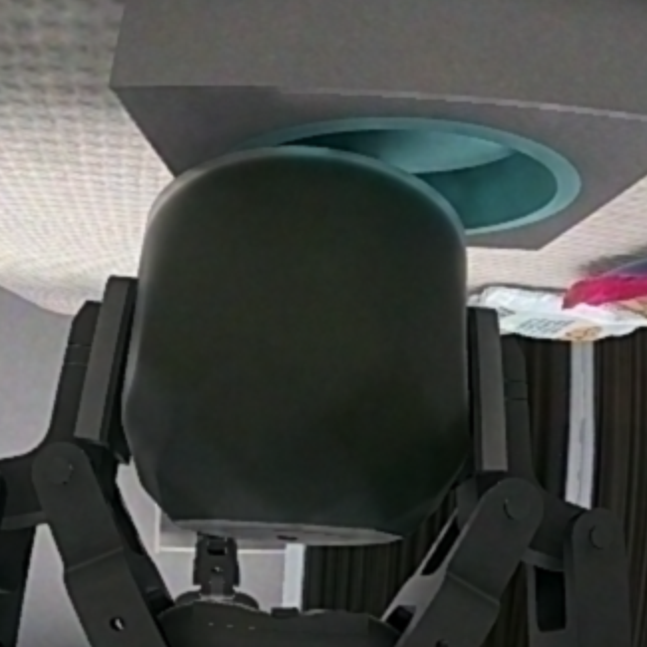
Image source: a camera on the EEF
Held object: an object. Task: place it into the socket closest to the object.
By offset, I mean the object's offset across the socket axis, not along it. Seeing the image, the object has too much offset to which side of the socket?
The left
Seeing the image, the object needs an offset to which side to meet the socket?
The right
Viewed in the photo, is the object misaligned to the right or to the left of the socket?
Left
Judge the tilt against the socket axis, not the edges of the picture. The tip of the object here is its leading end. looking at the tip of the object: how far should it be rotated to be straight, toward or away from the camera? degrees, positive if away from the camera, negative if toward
-19°
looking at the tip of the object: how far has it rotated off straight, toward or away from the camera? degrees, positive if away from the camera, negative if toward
+19°
